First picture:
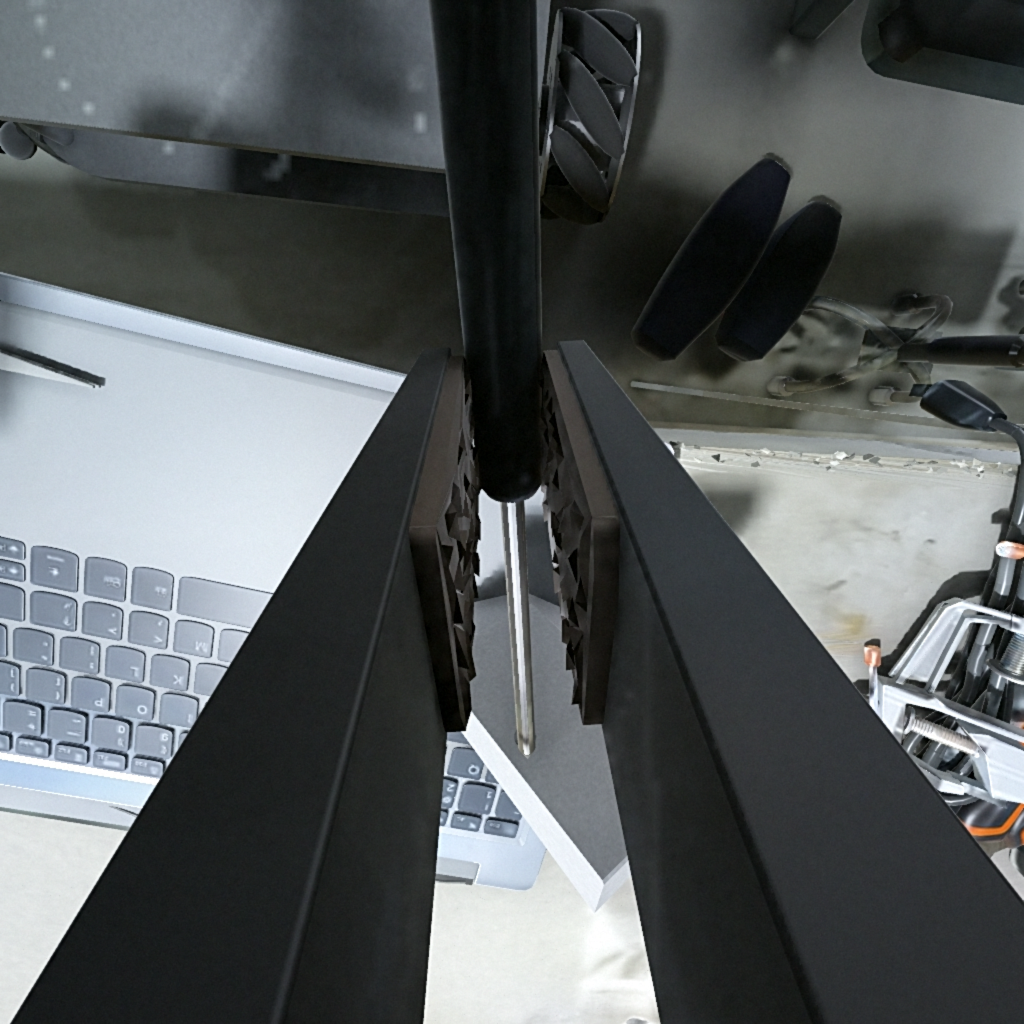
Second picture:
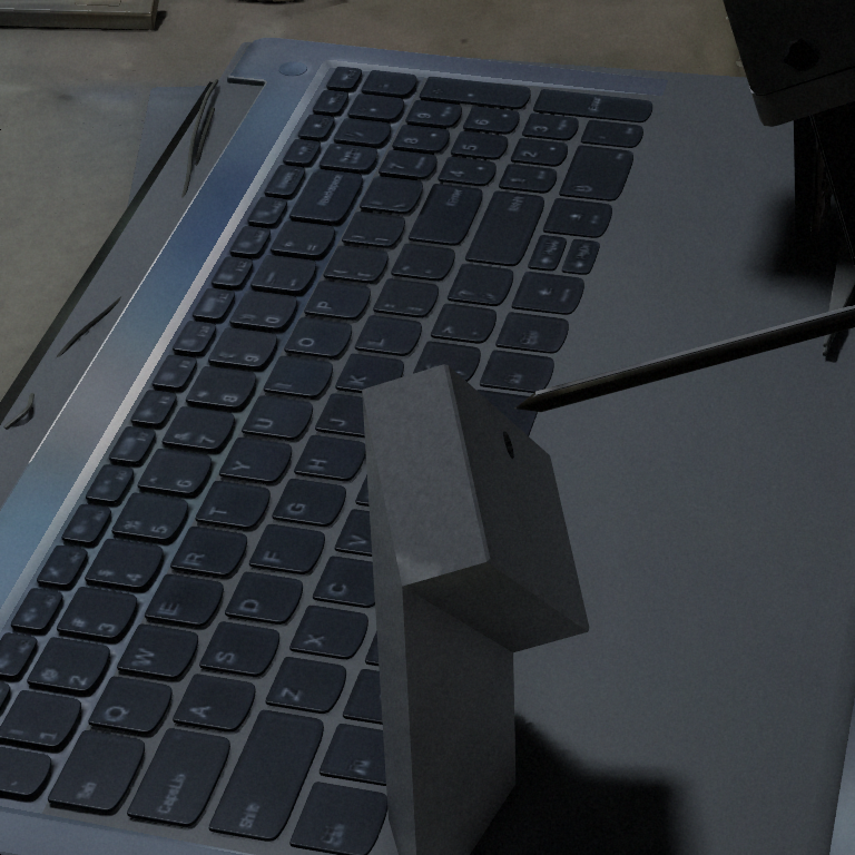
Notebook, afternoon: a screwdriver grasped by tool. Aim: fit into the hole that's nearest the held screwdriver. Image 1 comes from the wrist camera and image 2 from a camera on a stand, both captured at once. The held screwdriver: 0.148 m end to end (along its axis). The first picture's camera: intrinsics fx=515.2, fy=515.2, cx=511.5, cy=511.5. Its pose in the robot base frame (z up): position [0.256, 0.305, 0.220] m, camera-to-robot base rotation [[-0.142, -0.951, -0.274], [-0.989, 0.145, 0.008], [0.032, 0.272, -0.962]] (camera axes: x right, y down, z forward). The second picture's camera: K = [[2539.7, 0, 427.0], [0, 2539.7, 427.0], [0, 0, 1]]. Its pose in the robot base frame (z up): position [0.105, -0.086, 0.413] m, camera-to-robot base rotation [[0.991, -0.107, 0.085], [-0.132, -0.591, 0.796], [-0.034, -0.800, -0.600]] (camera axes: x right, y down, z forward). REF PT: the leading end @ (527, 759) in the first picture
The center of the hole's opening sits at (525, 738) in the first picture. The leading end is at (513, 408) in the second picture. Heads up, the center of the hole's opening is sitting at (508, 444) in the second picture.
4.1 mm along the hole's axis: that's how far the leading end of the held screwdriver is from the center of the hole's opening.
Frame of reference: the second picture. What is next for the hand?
Tilt the screwdriver's back end 7 degrees nearer to the camera, pivoting on its leading end. Move the screwdriver 6.4 mm toward the bottom of the picture and 4.6 mm further from the camera. Then push it straight in.
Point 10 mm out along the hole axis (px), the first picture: (526, 715)
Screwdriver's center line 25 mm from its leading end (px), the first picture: (523, 687)
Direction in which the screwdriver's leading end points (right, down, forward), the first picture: [0.05, 0.86, 0.50]
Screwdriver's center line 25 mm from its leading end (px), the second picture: (637, 375)
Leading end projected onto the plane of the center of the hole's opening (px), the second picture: (494, 414)
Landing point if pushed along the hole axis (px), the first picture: (527, 768)
